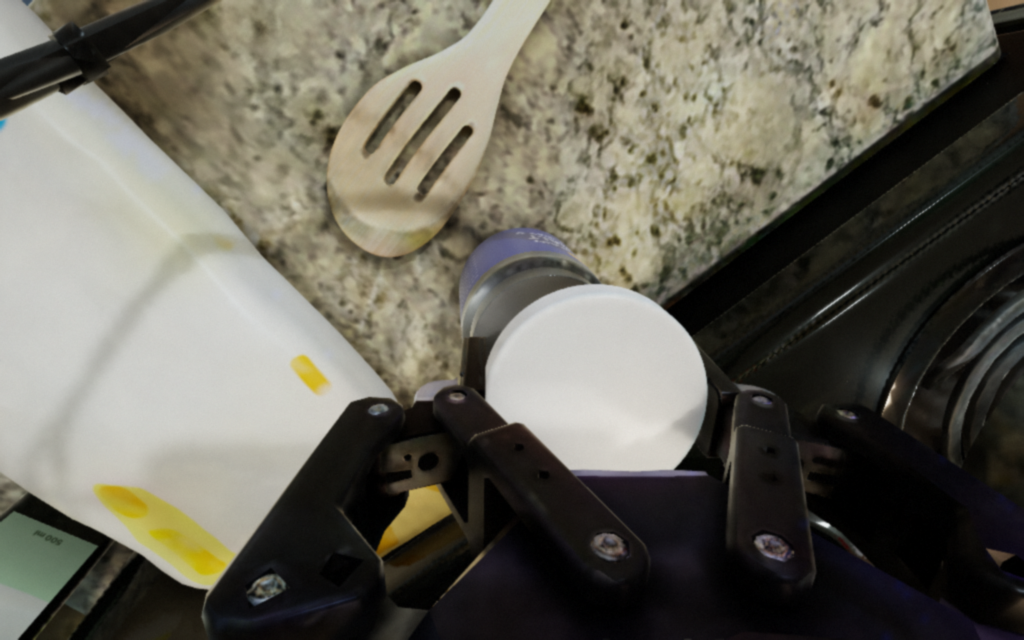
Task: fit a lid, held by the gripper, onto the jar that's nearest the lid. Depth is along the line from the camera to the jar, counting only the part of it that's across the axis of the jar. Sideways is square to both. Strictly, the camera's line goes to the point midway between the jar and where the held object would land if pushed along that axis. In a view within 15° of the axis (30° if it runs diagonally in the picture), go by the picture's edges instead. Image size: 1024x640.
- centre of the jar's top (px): (548, 350)
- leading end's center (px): (589, 390)
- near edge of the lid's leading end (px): (541, 297)
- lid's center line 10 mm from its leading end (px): (597, 404)
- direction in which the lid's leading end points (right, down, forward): [-0.06, -0.26, 0.96]
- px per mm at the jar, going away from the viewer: 2.4
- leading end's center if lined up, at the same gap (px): (572, 399)
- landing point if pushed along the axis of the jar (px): (562, 342)

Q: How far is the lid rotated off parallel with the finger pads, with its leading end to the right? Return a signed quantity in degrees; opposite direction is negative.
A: -1

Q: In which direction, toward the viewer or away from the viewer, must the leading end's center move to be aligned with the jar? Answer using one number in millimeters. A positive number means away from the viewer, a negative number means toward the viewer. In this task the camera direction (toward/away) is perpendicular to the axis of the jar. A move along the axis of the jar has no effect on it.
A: 0.1

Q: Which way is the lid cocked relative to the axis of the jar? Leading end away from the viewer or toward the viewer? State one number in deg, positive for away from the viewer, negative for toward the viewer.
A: 7
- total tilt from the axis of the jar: 7 degrees
